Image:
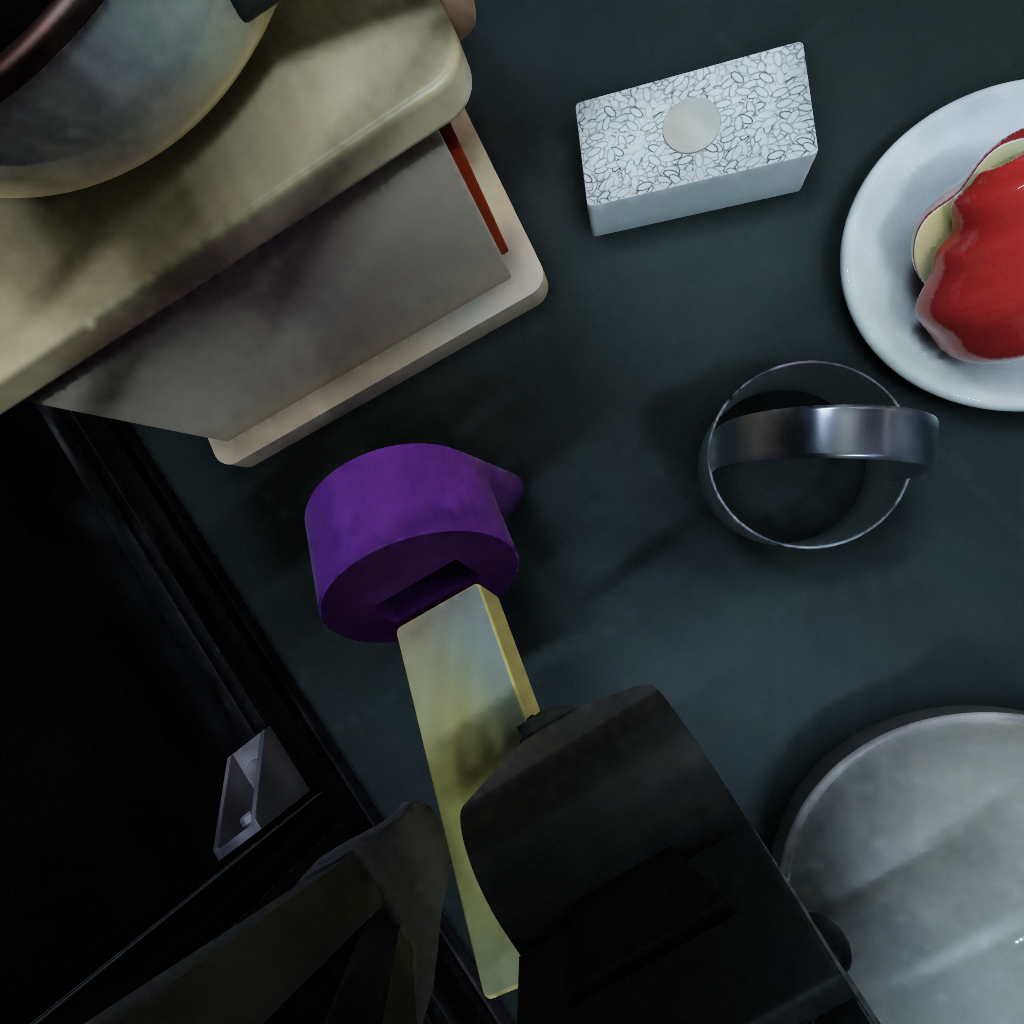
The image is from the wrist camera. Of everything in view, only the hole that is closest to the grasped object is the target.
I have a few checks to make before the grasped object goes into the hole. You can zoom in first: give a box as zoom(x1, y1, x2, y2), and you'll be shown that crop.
zoom(310, 470, 650, 810)
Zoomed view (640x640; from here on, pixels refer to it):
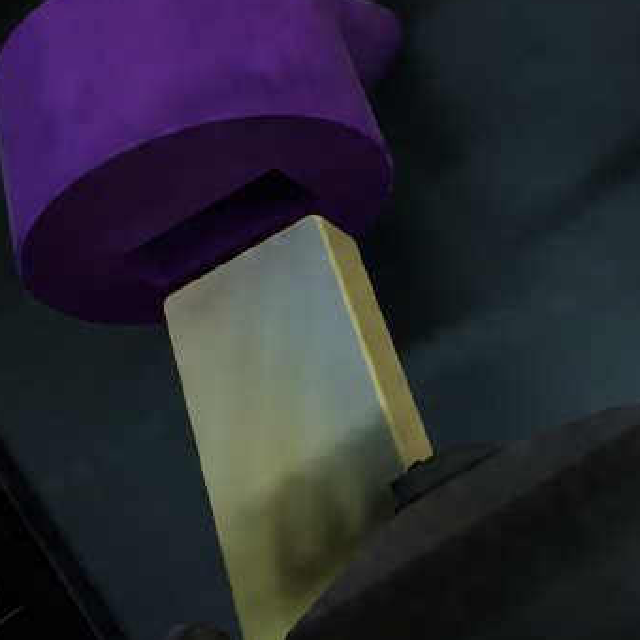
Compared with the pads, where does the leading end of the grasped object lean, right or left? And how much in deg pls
Right, 4.9 deg
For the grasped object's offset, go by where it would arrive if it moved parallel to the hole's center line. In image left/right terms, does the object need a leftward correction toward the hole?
Yes
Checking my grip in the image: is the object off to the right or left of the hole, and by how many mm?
Right, 4 mm
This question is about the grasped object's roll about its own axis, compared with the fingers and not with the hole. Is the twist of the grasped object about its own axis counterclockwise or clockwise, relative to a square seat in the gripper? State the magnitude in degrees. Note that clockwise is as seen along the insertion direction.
Counterclockwise, 5.5 deg
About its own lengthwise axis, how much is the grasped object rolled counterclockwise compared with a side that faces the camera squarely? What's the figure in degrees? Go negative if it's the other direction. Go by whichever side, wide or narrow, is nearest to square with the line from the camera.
23.9
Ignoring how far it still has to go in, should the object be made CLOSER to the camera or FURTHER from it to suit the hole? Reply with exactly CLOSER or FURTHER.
CLOSER
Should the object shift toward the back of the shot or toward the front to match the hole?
Toward the front
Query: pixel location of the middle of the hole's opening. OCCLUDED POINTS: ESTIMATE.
(215,230)
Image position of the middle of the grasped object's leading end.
(257,265)
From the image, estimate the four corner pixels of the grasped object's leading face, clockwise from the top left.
(159,298), (316,208), (353,233), (203,317)
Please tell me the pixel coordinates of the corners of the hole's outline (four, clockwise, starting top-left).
(107,264), (275,167), (319,198), (161,288)
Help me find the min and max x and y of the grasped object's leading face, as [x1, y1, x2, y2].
[159, 208, 353, 317]
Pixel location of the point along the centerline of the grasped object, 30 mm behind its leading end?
(322,477)
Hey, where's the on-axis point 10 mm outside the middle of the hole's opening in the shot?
(233,294)
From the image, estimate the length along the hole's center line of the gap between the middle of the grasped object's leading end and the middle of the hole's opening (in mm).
5 mm
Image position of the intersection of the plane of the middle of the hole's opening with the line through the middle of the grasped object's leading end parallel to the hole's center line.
(247,233)
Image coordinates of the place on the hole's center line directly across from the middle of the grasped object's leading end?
(224,264)
